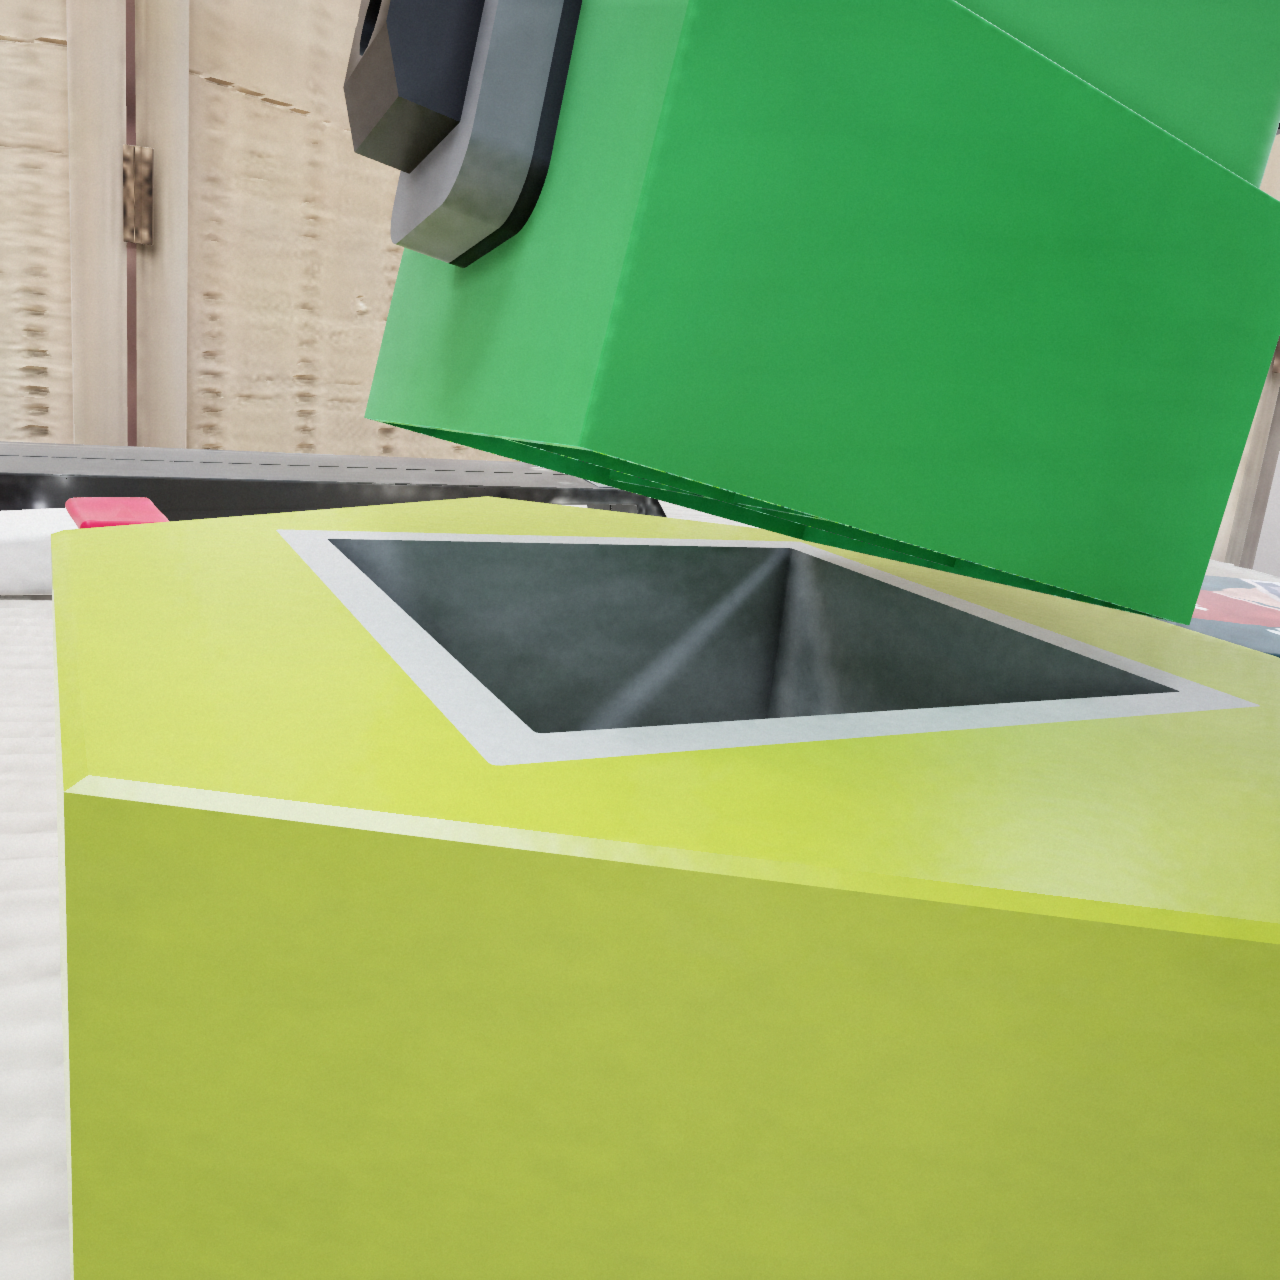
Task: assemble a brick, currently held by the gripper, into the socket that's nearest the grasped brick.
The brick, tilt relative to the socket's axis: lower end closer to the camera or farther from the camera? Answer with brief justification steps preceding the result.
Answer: If it were straight, the brick would be seen about 82° from end-on
It's seen about 92° from end-on
Its upper end leans 92 - 82 = 10° farther from the camera, so its lower end points closer to the camera
Answer: closer

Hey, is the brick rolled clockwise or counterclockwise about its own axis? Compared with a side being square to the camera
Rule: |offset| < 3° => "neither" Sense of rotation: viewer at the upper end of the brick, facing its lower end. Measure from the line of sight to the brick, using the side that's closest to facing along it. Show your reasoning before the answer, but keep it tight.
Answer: Across its lower end, its midline runs from (441, 427) to (957, 574)
Square to the camera, that would run from (438, 433) to (1034, 589)
So it's rolled about 31° counterclockwise
Answer: counterclockwise

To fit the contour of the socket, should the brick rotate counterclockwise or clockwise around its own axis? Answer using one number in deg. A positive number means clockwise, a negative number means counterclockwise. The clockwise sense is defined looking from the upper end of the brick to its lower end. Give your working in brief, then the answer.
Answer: Across its lower end, its midline runs from (441, 427) to (957, 574)
Matched to the socket, that would run from (445, 428) to (951, 573)
So it's rolled about 2° clockwise
Answer: -2

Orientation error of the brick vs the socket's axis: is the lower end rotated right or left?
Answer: left

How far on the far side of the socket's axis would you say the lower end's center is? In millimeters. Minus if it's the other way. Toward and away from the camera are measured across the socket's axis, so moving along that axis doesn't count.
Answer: -0.2
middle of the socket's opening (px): (709, 607)
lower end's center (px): (732, 510)
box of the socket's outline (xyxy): [325, 538, 1183, 733]
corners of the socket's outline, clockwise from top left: (325, 538), (790, 547), (1183, 692), (535, 733)
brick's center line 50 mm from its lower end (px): (865, 12)
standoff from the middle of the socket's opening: 10.4 mm
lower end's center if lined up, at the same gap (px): (722, 508)
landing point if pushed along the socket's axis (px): (719, 609)
